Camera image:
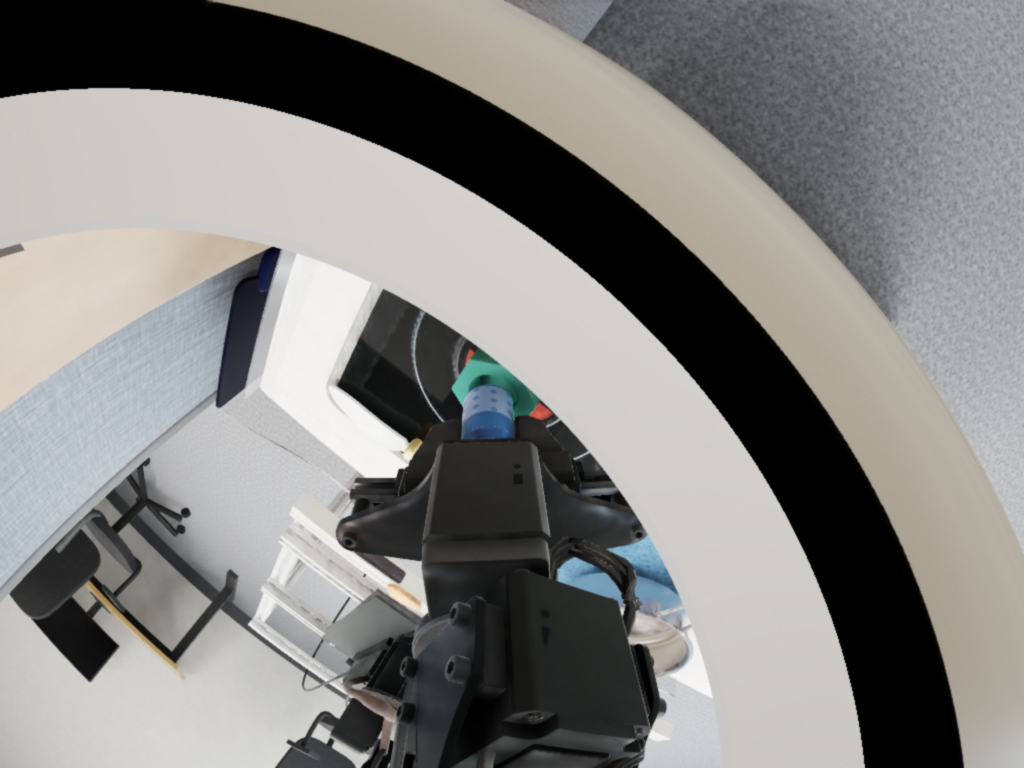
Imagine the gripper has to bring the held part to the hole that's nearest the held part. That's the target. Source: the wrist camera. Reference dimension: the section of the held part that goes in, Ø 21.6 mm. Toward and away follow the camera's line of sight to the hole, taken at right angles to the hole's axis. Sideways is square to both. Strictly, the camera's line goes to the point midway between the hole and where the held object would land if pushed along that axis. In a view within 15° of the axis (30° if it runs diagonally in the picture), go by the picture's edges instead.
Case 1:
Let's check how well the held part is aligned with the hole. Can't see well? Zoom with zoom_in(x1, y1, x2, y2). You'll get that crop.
zoom_in(430, 340, 550, 460)
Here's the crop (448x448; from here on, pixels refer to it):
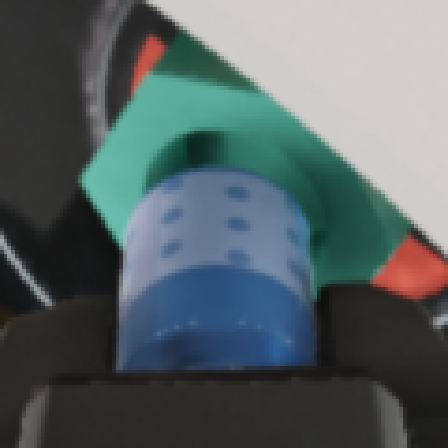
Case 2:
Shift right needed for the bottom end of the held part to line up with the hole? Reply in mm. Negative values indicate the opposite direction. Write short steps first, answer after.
Leading end at (217, 237), hole at (233, 214)
Gap along the axis ≈ 4.7 mm
Pushed straight in, it lands at (231, 215)
Its miss has a component of 0.8 px left
Scale that way ≈ 8.4 px/mm
Offset = 0.8 / 8.4 = 0.1 mm
Answer: 0.1
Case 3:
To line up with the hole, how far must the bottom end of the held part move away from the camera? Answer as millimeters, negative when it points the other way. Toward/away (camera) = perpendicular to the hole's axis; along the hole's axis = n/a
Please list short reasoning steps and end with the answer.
Leading end at (217, 237), hole at (233, 214)
Gap along the axis ≈ 4.7 mm
Pushed straight in, it lands at (231, 215)
Its miss has a component of 2.2 px farther from the camera
Scale that way ≈ 6.39 px/mm
Offset = 2.2 / 6.39 = 0.3 mm
Answer: -0.3
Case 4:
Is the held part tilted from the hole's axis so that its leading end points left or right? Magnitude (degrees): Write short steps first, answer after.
Leading end at (217, 237)
20 mm back along its center line: (217, 346)
If it were straight, that would be at (150, 338)
The difference has a component of 60.8 px right
At about 9.21 px/mm, that's 60.8 / 9.21 = 6.6 mm
Its tail end leans asin(6.6 / 20) = 19° that way, so its leading end points left
Answer: Left, 19 degrees
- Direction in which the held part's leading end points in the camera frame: [-0.04, -0.56, 0.83]
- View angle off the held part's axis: 36 degrees
